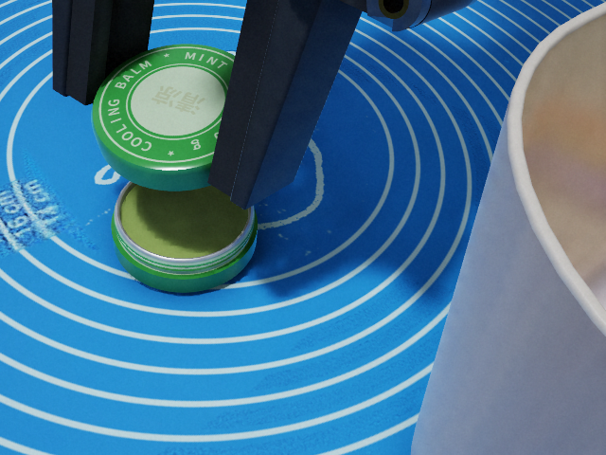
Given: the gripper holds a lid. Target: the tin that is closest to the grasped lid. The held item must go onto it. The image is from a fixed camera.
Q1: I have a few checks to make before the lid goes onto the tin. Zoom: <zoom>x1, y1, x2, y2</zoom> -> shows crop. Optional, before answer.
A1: <zoom>40, 40, 350, 350</zoom>
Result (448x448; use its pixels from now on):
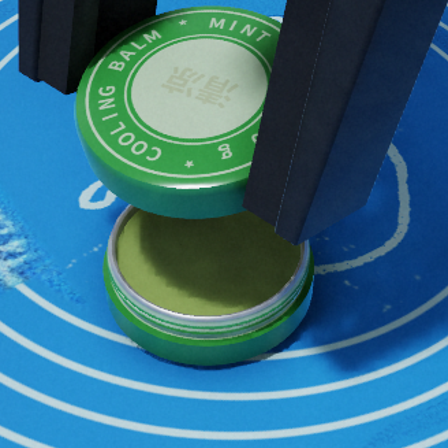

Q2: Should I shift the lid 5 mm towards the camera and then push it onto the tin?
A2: Not yet. Swing the lid's tail end 7 deg right and 7 deg away from the camera, pivoting on its leading end. Then make that move, and slide it straight on.
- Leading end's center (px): [206, 120]
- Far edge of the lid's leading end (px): [202, 34]
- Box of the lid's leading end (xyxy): [83, 33, 329, 219]
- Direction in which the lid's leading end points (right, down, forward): [0.00, 0.55, 0.83]
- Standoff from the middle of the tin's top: 28 mm
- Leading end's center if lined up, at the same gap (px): [206, 139]
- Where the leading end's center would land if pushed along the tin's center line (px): [209, 223]
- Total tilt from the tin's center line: 10 deg
